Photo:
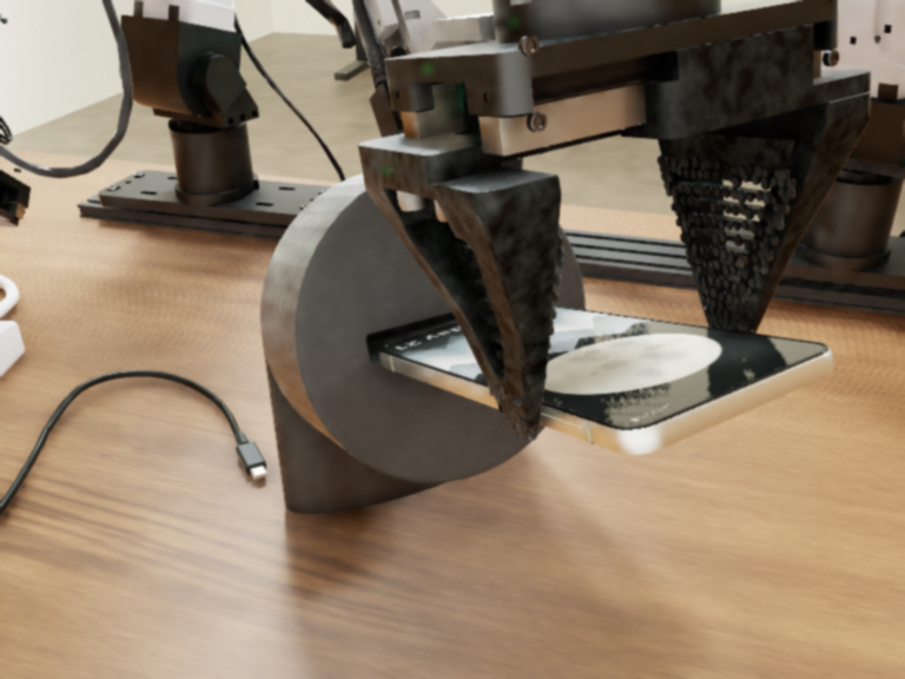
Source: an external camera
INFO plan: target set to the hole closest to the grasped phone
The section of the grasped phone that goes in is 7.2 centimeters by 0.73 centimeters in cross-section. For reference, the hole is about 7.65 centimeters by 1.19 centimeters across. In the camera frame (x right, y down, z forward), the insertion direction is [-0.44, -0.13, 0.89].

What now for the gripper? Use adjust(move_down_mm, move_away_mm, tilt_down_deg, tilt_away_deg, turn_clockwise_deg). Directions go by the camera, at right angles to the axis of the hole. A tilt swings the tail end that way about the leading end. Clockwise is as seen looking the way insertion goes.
adjust(-2.2, 0.0, 1, 0, 2)
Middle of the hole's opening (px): [452, 326]
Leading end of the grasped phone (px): [452, 332]
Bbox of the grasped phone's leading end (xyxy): [379, 302, 520, 363]
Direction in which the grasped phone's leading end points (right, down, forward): [-0.44, -0.11, 0.89]
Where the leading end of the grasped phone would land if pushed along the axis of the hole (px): [451, 331]
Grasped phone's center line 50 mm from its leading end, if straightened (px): [512, 348]
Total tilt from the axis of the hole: 1 degree
